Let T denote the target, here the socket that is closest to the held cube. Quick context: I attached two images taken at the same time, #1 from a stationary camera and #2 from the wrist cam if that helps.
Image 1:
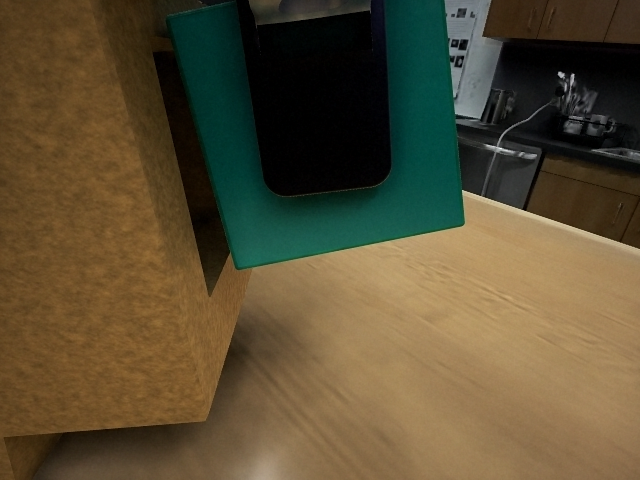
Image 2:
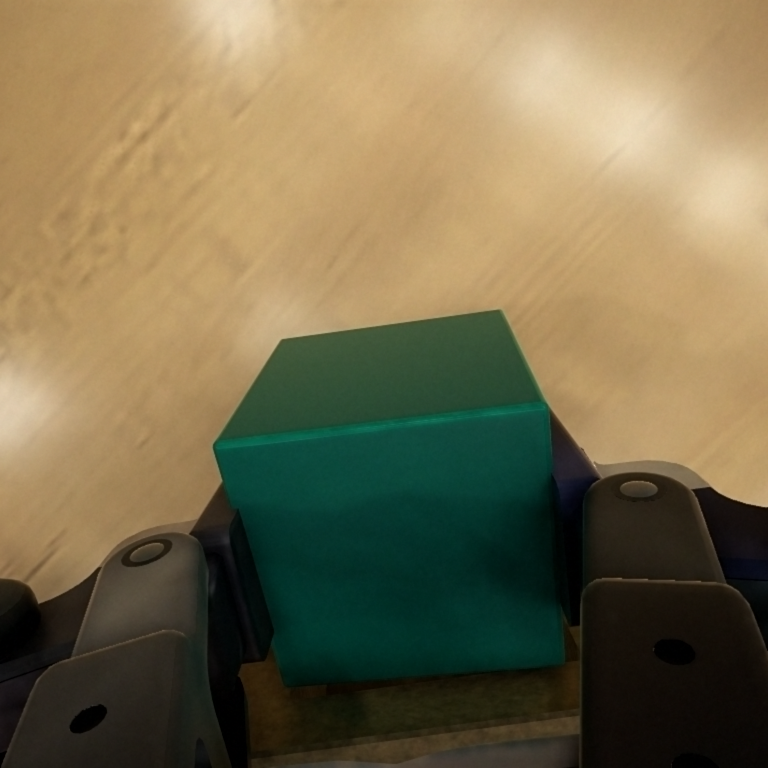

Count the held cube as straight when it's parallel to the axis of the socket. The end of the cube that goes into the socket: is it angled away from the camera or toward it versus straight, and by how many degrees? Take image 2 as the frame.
Away from the camera, 6°

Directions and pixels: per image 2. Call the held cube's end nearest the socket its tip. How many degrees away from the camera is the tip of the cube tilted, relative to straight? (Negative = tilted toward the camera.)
6°

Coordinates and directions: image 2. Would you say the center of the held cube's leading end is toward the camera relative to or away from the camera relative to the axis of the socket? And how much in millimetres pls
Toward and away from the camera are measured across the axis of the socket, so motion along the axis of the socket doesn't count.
2.1 mm toward

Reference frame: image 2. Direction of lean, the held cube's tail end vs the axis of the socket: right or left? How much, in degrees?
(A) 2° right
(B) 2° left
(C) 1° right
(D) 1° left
B

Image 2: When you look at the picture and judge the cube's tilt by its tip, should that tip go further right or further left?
The tip should go further left.

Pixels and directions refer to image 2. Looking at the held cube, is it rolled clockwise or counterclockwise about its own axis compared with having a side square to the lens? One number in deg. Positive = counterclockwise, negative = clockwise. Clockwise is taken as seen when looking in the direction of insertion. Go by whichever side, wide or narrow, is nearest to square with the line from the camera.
-6

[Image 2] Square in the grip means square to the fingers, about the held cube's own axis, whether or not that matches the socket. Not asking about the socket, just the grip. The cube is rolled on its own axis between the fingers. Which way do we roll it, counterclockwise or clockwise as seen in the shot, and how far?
Counterclockwise, 2°

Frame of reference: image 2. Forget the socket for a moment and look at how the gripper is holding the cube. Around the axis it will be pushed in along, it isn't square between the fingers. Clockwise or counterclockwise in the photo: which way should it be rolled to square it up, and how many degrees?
counterclockwise, 2 degrees

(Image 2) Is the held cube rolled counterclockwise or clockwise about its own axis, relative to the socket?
Clockwise

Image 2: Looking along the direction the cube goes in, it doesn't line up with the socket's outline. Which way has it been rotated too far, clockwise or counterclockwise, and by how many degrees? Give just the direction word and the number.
clockwise 6

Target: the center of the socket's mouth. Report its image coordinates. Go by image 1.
[213, 156]

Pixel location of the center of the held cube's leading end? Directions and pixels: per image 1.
[226, 145]

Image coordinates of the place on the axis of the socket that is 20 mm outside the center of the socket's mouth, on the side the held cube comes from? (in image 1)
[300, 147]

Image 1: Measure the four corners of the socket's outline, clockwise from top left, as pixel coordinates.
[147, 33], [216, 46], [245, 217], [209, 299]

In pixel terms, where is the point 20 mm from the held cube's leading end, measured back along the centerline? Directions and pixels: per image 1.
[313, 127]

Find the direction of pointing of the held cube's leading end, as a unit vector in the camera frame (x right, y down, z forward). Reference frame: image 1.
[-0.98, 0.19, 0.04]

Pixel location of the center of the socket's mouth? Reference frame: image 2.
[422, 590]

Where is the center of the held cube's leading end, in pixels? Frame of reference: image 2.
[420, 581]

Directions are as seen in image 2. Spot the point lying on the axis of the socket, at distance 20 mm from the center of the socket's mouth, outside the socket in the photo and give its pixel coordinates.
[410, 497]

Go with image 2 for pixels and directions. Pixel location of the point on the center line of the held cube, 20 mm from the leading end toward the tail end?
[406, 492]

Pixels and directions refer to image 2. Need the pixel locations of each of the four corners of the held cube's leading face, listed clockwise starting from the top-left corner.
[322, 522], [520, 502], [567, 669], [283, 690]

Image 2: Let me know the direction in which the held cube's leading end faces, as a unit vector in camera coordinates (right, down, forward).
[0.15, 0.92, 0.37]

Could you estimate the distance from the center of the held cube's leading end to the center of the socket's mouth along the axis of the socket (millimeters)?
3.5

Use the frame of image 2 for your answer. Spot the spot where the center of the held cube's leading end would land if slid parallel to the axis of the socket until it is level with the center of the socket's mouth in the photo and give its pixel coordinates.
[422, 597]

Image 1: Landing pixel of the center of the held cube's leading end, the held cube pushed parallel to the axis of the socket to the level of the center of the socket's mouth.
[211, 146]
